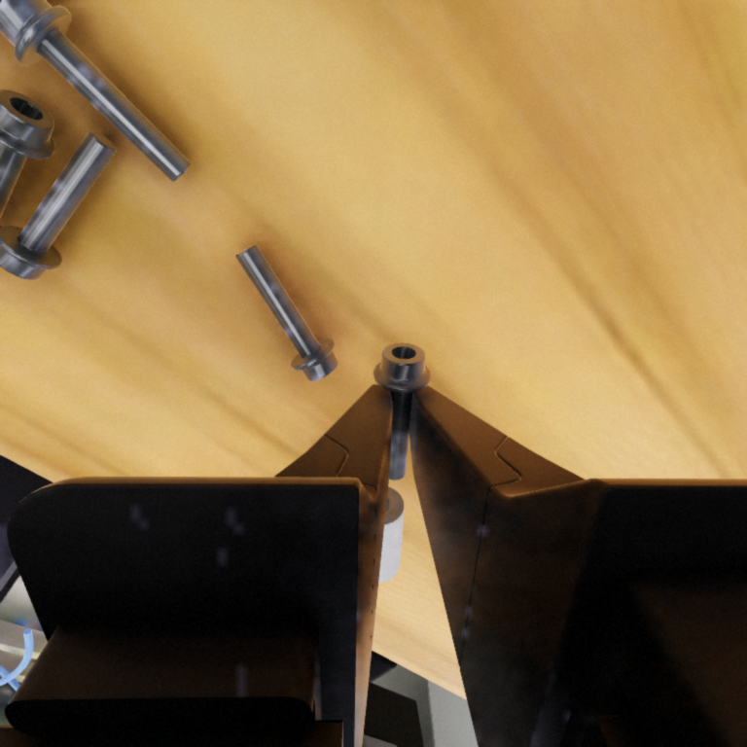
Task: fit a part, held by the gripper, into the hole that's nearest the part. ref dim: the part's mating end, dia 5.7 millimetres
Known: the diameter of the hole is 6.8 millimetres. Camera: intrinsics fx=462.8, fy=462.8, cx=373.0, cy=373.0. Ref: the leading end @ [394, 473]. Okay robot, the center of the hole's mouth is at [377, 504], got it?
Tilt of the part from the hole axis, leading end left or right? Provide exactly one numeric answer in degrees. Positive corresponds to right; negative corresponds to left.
-1
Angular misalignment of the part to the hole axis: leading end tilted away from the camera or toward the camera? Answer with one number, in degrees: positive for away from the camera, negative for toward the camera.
0
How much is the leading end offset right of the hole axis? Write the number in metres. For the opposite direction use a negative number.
0.0040
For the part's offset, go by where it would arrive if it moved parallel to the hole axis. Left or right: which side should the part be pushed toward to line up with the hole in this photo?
left
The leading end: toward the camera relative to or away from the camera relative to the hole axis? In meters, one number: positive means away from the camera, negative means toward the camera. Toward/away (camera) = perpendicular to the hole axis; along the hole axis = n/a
0.0018
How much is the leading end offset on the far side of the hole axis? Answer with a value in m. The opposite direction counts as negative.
0.0018
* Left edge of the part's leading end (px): [383, 472]
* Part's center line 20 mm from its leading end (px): [399, 412]
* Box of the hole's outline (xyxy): [365, 494, 390, 514]
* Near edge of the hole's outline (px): [377, 514]
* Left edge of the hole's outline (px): [365, 503]
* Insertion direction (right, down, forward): [-0.02, 0.84, 0.54]
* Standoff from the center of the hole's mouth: 0.0101 m
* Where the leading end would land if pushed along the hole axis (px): [392, 499]
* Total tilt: 1°
